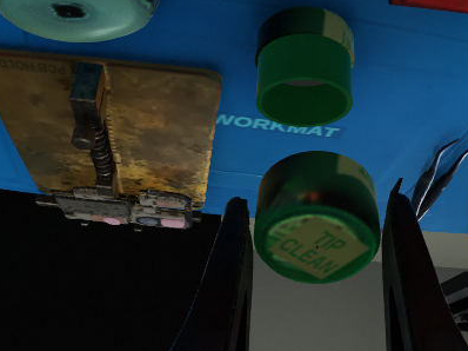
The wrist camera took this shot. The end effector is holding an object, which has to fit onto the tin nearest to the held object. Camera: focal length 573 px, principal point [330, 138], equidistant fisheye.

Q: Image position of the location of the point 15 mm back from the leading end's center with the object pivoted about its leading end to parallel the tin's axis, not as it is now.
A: [317, 255]
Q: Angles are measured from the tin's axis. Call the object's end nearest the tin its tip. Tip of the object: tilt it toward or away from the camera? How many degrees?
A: Toward, 27°
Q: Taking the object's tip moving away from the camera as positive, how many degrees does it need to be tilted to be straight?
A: -27°
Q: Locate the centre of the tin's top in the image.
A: [304, 104]
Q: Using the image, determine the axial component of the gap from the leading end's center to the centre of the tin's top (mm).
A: 26.6 mm
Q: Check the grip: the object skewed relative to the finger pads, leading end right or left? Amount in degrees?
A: 0°
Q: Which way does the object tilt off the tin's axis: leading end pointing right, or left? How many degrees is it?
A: right, 1°
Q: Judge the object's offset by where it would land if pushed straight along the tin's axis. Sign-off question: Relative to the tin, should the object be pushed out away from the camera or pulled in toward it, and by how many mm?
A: In toward the camera, 1.5 mm
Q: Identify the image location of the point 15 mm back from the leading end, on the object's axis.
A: [317, 240]
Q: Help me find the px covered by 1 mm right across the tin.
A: 3.7
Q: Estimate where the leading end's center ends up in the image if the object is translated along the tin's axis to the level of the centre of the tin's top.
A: [316, 106]
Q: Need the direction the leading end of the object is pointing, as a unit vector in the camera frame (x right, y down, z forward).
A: [-0.02, -0.58, 0.81]
